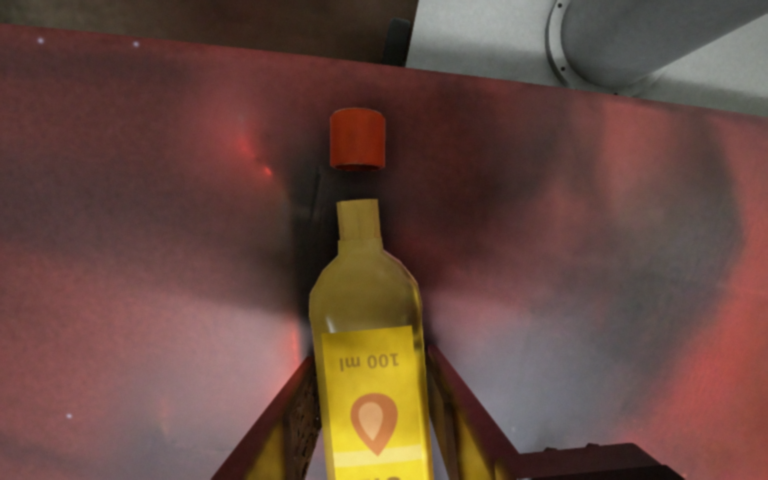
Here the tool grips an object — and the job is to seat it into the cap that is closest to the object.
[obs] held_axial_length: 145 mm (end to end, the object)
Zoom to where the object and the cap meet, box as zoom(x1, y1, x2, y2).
zoom(230, 130, 440, 340)
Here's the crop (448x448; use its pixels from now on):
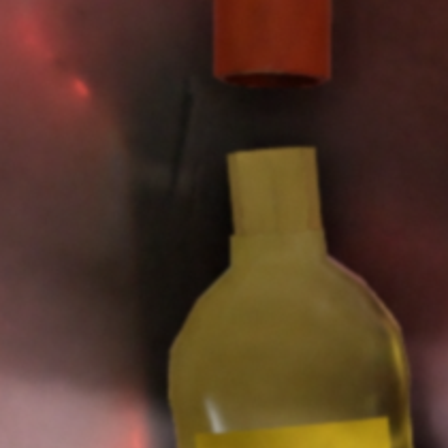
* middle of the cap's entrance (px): [272, 80]
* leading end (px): [271, 151]
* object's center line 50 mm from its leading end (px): [294, 420]
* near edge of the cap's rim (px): [273, 72]
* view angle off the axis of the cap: 82 deg
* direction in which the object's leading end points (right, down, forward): [-0.08, -0.99, -0.07]
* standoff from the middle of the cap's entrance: 12.3 mm
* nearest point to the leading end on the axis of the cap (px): [272, 150]
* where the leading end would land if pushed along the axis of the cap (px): [271, 82]
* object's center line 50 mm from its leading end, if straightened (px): [269, 420]

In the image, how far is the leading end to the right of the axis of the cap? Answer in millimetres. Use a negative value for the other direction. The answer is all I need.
-0.3

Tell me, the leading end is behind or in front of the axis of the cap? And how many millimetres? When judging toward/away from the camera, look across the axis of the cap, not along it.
Unclear from this view: probably between 3.0 mm in front and 8.0 mm behind. A closer look or another angle would help.

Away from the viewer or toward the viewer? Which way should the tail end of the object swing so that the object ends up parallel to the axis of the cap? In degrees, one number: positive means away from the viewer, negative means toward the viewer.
1

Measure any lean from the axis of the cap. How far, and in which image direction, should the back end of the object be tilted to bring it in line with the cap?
5° to the left
